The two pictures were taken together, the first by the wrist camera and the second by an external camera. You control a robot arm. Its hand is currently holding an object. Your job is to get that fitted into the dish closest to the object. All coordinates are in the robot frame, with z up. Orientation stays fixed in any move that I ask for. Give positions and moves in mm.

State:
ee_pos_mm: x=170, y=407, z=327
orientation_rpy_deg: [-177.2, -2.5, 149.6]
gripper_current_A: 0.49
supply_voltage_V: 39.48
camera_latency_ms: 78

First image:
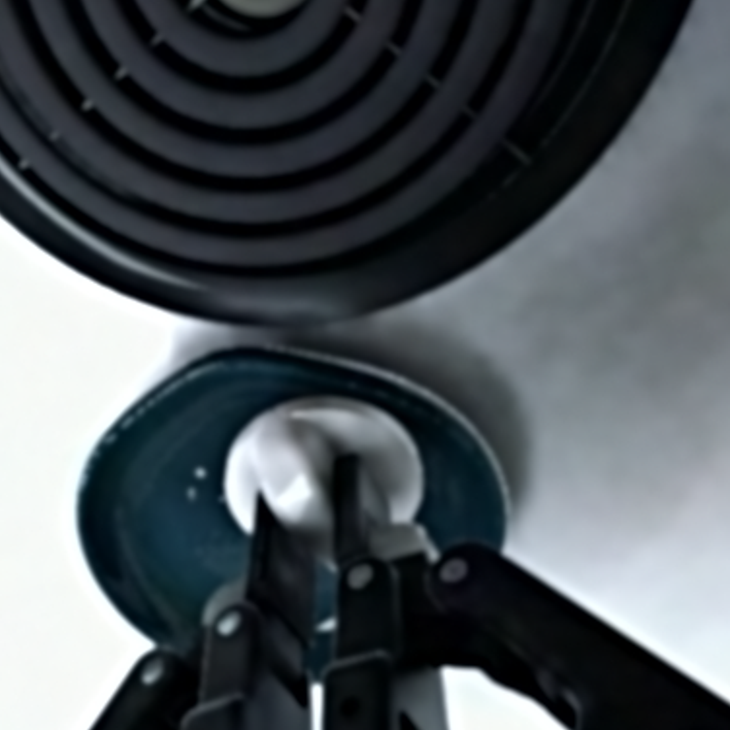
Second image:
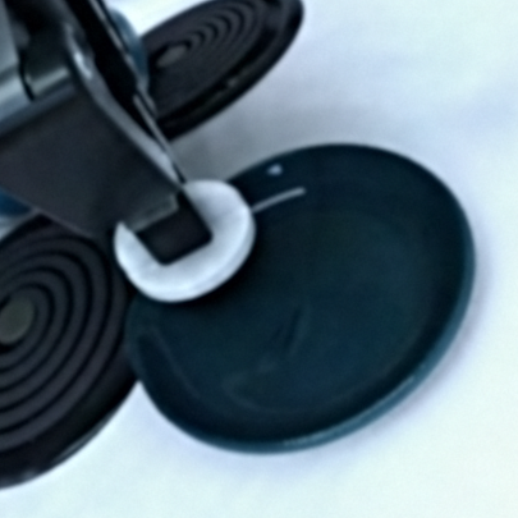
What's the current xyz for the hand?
x=170, y=407, z=327

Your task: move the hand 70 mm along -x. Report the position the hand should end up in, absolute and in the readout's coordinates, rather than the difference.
x=100, y=407, z=327

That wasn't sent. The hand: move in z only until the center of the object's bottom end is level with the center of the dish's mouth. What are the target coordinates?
x=170, y=407, z=316
